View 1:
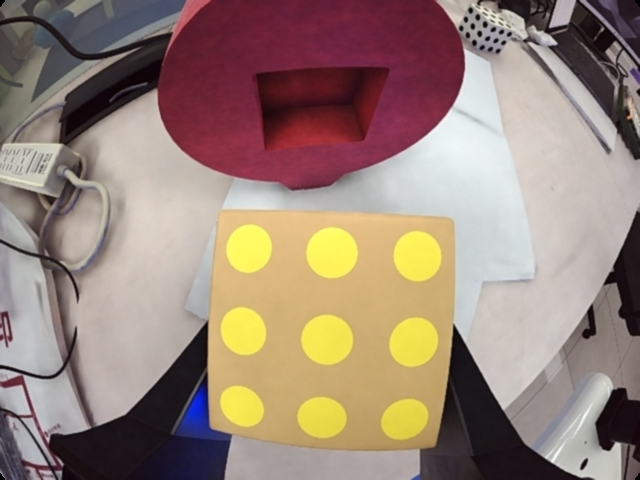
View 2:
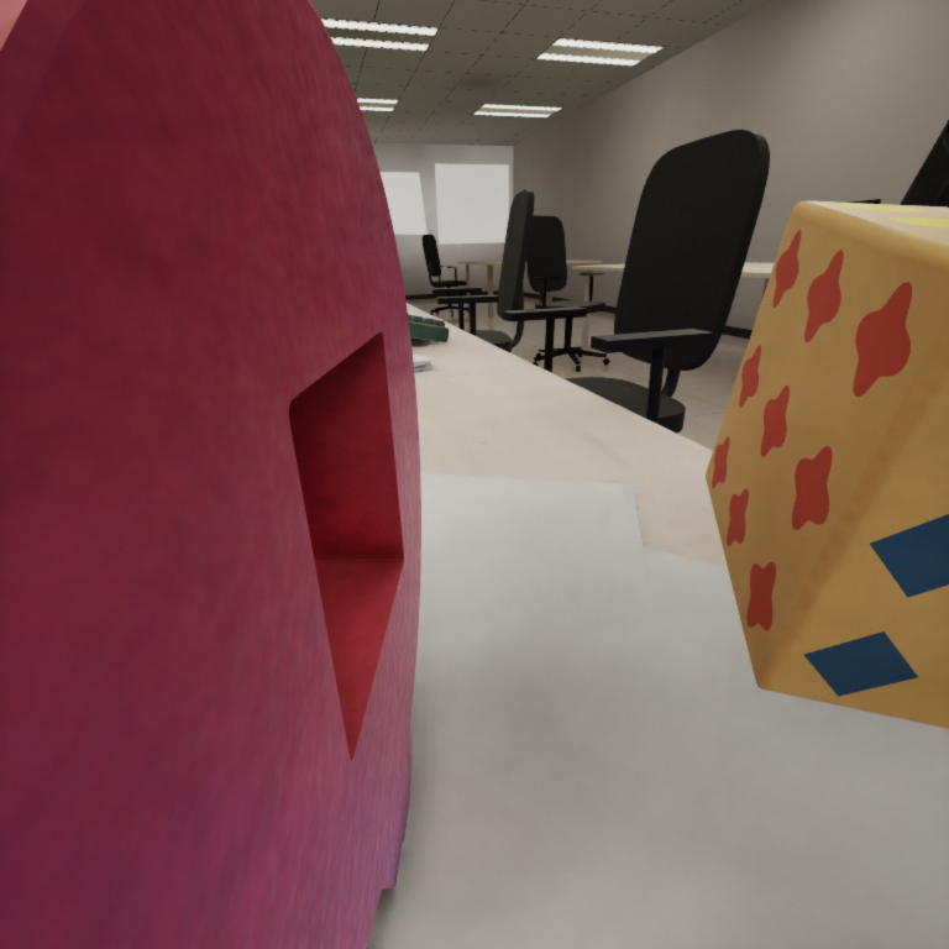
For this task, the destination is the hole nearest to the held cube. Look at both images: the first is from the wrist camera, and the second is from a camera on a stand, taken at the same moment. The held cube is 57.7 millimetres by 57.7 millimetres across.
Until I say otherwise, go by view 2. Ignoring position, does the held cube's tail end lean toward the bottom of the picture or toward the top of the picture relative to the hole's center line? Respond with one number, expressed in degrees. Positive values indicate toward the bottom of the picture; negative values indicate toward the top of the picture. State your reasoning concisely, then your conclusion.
Leading end at (774, 422)
20 mm back along its center line: (918, 440)
If it were straight, that would be at (904, 420)
The difference has a component of 21.7 px toward the bottom of the picture
At about 6.53 px/mm, that's 21.7 / 6.53 = 3.3 mm
Its tail end leans asin(3.3 / 20) = 9° that way, so its leading end points toward the top of the picture
So: 9
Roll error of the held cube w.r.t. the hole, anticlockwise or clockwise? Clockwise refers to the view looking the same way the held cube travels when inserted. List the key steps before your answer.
Across its leading end, its midline runs from (721, 558) to (853, 219)
Matched to the hole, that would run from (725, 573) to (839, 218)
So it's rolled about 9° anticlockwise
So: anticlockwise
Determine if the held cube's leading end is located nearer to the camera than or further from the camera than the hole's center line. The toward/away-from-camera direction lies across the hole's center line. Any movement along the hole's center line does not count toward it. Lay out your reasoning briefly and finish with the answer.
View 2: leading end at (774, 422), hole at (369, 513)
View 1: leading end at (337, 234), hole at (319, 112)
Let g be the gap along the axis, d the offset away from view 2's camera, and s the offset downward in view 2
s ≈ -14.3 mm
In view 2 it looks 62.4 mm out along the axis: 0.97 g + 0.23 d + 0.02 s = 62.4
In view 1 it looks -2.5 mm across the axis (right is positive): 0.81 d - 0.58 s = -2.5
Solving: g = 67.8 mm, d = -13.3 mm
So: nearer
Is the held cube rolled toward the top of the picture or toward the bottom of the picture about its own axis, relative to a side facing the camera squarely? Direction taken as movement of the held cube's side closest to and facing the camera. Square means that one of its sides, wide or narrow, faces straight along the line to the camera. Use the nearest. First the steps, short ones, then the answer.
Across its leading end, its midline runs from (721, 558) to (853, 219)
Square to the camera, that would run from (736, 593) to (817, 228)
So it's rolled about 24° toward the bottom of the picture
So: down
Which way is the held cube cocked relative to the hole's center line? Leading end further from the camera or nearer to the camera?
further
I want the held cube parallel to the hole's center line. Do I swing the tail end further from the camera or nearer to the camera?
further
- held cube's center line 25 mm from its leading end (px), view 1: (333, 311)
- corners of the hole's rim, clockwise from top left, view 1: (251, 74), (390, 67), (363, 141), (265, 151)
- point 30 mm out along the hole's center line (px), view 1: (330, 162)
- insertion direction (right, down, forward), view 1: [-0.17, -0.96, 0.24]
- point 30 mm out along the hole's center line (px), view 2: (530, 510)
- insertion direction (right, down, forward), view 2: [-1.00, 0.02, 0.02]
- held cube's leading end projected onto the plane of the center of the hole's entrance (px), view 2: (348, 430)
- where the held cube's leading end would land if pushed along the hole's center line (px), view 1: (307, 86)
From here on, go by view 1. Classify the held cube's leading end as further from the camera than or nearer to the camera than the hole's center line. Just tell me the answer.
nearer
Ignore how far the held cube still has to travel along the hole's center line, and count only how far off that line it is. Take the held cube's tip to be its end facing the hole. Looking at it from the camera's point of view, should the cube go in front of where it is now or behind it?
behind
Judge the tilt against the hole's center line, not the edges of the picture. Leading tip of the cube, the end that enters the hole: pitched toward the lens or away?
Toward the lens
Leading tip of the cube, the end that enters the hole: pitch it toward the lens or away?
Away
